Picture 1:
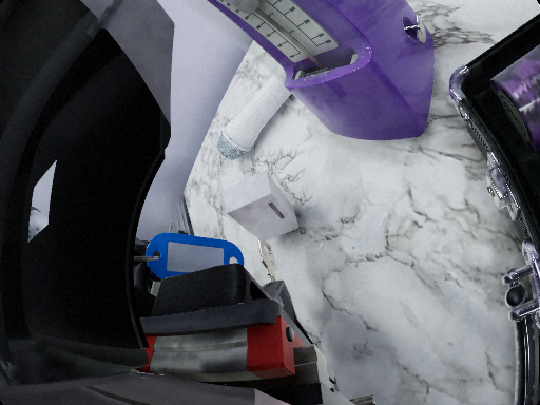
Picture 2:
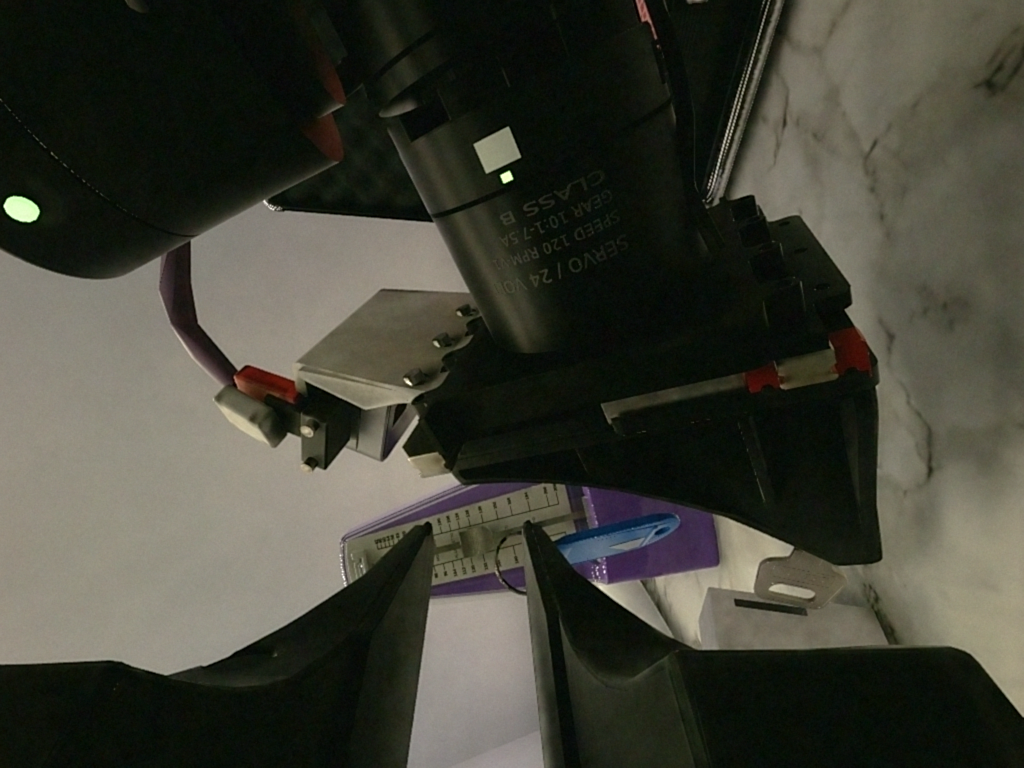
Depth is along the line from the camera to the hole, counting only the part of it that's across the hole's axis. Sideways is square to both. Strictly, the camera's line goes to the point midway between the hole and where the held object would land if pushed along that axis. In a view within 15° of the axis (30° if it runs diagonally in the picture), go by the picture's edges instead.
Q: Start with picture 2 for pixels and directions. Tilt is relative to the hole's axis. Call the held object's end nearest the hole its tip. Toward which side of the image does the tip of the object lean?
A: Left

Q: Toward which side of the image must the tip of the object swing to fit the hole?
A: Right

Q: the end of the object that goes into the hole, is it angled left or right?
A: left

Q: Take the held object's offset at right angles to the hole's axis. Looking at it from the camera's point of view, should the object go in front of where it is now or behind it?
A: behind

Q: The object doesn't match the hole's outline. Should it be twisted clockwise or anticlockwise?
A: anticlockwise

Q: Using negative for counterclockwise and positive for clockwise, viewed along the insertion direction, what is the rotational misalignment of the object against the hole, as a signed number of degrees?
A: +3°
